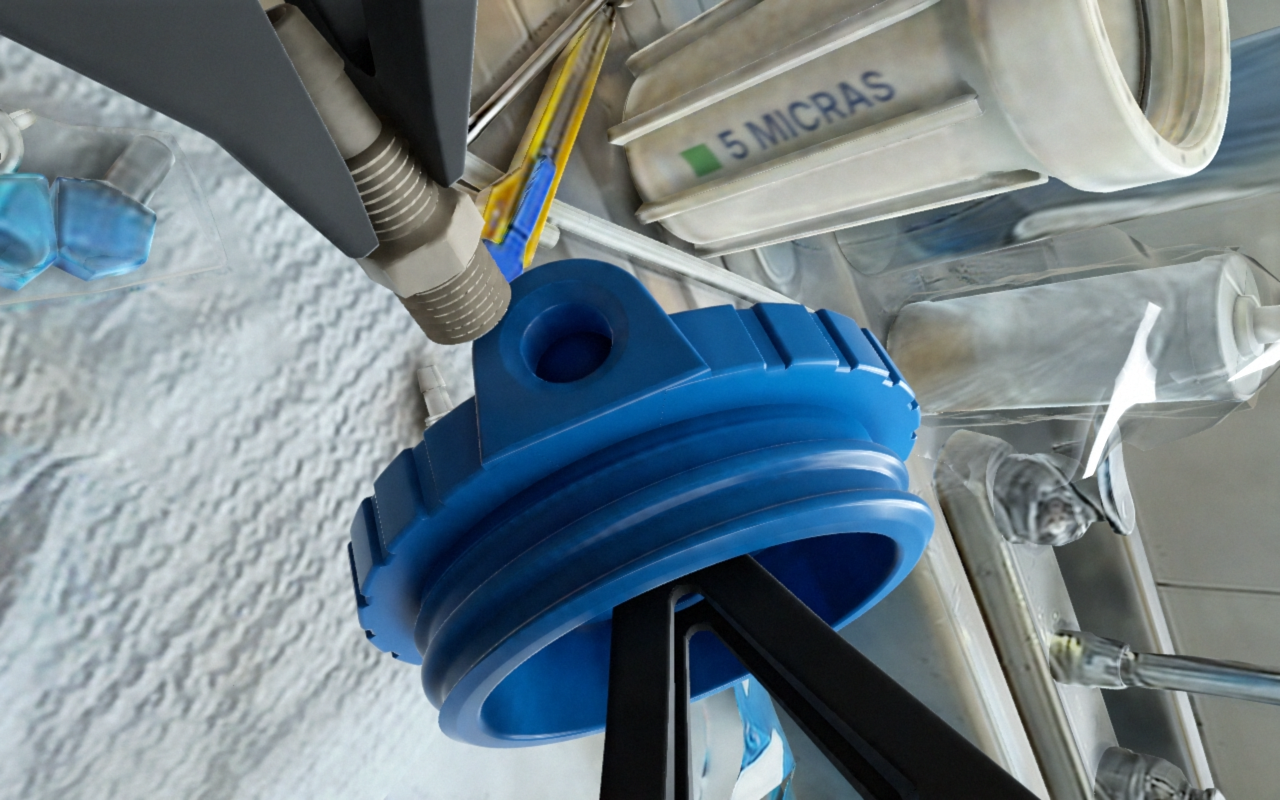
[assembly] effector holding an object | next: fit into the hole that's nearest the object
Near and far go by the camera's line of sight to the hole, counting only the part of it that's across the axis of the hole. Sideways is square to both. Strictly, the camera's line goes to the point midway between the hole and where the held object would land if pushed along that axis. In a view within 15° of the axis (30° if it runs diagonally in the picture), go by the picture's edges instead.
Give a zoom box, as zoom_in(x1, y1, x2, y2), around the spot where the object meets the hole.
zoom_in(170, 0, 680, 510)
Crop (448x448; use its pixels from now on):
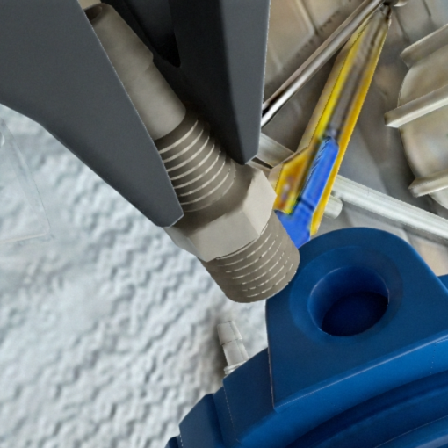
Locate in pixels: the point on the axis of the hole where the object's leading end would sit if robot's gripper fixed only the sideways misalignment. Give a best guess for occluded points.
(332,266)
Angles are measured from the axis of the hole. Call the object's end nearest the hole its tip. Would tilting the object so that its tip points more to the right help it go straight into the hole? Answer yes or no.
no
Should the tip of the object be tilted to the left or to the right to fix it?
The tip should be tilted to the left.
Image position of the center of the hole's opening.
(345,294)
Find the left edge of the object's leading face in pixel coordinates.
(225,294)
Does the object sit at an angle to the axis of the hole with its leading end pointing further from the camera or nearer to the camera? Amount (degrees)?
nearer, 13.5°
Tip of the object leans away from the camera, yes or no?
No
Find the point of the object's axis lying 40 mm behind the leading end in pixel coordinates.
(109,50)
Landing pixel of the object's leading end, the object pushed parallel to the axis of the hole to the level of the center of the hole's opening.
(278,300)
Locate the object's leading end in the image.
(262,273)
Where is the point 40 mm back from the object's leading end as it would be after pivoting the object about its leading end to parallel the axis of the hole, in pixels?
(145,79)
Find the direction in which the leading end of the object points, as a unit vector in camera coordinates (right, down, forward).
[0.32, 0.60, 0.73]
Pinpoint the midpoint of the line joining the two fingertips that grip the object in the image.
(187,171)
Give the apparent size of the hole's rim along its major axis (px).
105 px
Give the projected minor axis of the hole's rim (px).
85 px
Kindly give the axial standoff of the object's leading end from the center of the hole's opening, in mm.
8 mm
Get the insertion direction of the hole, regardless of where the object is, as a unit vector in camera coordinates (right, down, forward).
[0.17, 0.47, 0.87]
